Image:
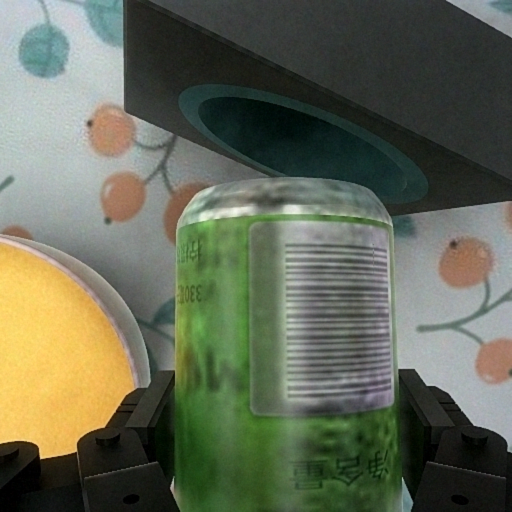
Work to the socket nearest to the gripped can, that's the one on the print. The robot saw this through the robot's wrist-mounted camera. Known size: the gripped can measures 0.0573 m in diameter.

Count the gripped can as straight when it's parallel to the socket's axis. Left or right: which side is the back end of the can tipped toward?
Right

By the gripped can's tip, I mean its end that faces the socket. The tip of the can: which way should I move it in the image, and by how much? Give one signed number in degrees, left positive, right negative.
-21°

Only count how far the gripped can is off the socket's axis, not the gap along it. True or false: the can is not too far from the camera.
False

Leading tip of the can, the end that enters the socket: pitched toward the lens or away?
Away

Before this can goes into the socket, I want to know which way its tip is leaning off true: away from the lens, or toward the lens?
Away from the lens

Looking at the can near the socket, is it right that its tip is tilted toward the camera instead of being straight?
No
